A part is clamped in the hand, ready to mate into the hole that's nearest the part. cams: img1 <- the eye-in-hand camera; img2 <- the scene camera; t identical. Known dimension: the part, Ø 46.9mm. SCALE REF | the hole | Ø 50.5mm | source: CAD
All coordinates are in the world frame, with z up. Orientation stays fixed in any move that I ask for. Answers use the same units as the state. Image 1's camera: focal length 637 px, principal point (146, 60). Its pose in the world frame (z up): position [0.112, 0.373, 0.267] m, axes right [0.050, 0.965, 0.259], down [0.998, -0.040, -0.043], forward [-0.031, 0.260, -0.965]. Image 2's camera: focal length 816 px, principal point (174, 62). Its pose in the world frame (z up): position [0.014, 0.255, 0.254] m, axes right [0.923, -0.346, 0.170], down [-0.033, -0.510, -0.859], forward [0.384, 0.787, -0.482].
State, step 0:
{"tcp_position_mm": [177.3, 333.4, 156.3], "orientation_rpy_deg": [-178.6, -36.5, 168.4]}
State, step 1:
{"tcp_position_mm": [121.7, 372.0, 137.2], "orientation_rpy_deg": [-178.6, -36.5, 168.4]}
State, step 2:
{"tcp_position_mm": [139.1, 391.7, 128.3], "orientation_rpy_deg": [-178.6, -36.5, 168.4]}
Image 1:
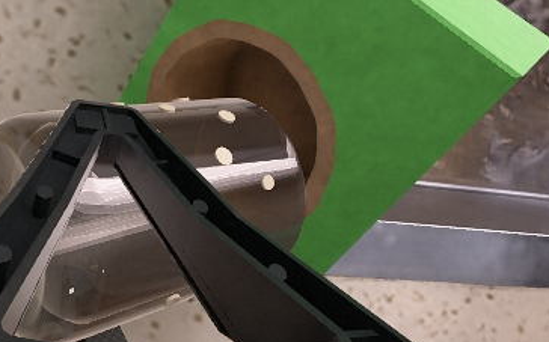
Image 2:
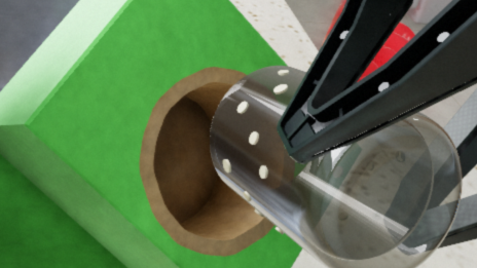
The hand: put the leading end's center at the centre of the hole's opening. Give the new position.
[126.7, 393.7, 116.1]

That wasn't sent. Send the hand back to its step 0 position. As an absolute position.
[177.3, 333.4, 156.3]

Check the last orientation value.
[-178.6, -36.5, 168.4]
